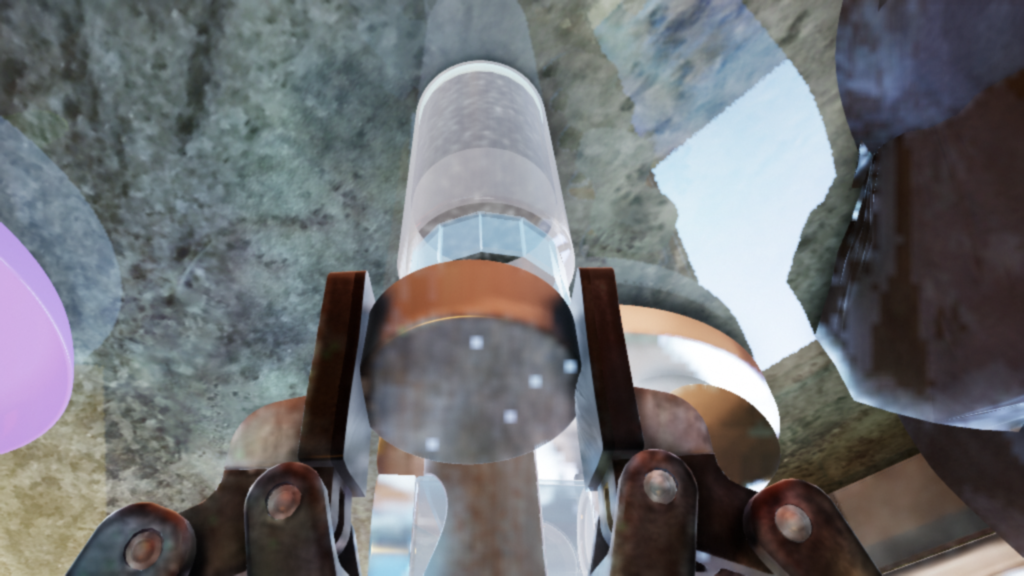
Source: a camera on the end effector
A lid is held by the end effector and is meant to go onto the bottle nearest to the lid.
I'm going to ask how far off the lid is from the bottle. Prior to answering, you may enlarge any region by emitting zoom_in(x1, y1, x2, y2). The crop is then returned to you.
zoom_in(280, 100, 650, 470)
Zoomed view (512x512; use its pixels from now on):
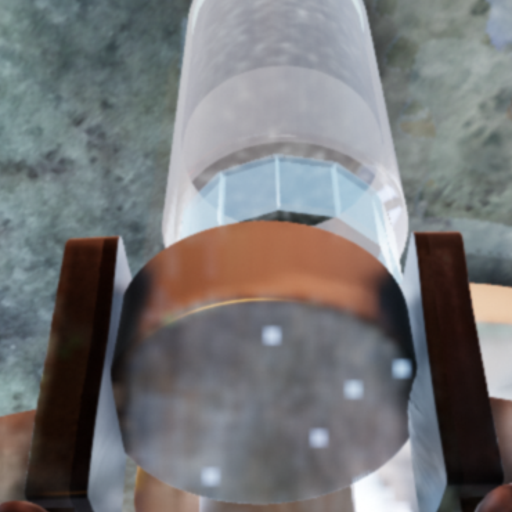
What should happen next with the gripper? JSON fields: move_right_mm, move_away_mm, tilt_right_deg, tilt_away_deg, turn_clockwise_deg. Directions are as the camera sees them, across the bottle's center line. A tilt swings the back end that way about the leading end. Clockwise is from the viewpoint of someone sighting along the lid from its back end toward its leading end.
{"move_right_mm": 3.8, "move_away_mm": 3.3, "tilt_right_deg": 0, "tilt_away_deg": 2, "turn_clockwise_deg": 0}
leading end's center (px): (264, 332)
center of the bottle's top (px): (288, 292)
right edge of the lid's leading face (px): (408, 328)
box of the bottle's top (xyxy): [173, 203, 400, 367]
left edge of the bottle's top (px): (173, 295)
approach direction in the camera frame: [-0.06, -0.67, 0.74]
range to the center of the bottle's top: 13.8 cm
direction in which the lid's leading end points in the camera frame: [-0.06, -0.65, 0.76]
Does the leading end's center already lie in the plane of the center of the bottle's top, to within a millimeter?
no
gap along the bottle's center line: 11.7 mm
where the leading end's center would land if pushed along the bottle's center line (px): (264, 278)
